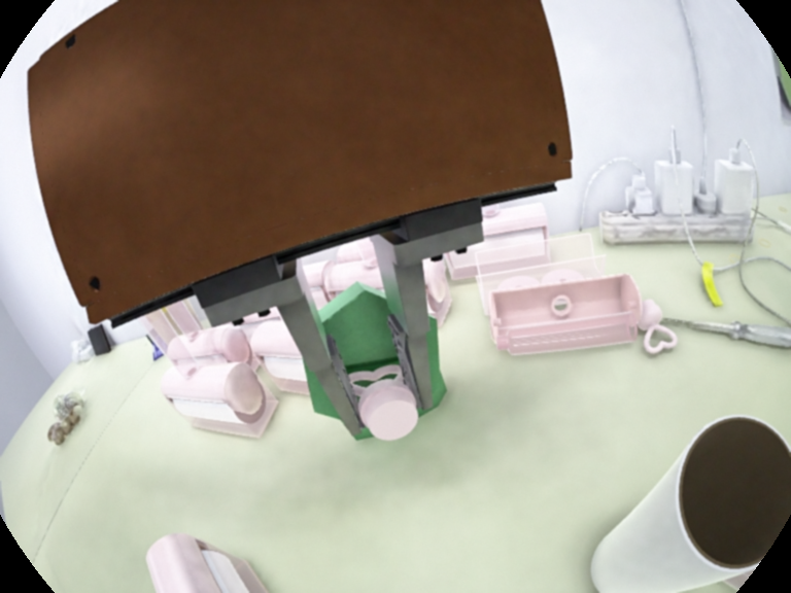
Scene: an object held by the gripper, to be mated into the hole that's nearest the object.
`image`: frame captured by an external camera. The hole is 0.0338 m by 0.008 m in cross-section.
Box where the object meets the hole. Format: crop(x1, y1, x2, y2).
crop(280, 310, 430, 460)
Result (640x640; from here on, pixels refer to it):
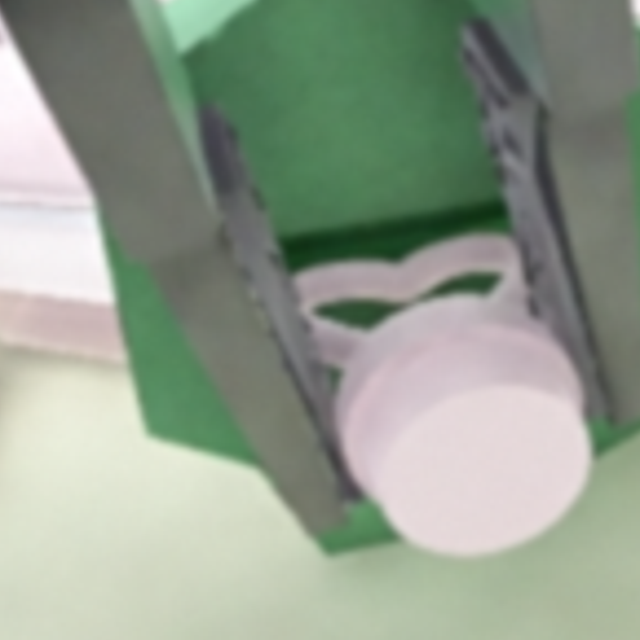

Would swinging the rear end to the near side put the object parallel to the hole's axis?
yes

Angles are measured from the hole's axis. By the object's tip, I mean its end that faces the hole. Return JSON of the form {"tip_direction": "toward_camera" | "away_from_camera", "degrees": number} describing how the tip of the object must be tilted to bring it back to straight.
{"tip_direction": "away_from_camera", "degrees": 5.3}

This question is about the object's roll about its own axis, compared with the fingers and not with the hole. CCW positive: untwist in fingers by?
+8.6°

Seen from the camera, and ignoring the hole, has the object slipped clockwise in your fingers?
Yes

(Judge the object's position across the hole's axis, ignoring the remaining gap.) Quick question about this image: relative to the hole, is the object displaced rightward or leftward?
It's displaced leftward.

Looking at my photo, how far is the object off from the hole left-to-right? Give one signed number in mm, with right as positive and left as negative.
-1.8 mm
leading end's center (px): x=392, y=260
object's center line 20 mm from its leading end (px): x=434, y=356
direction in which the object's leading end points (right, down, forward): [-0.27, -0.26, 0.93]
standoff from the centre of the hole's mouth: 0.6 mm
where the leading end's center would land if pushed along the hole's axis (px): x=391, y=258
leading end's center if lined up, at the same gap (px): x=406, y=250
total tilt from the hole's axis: 5.3°
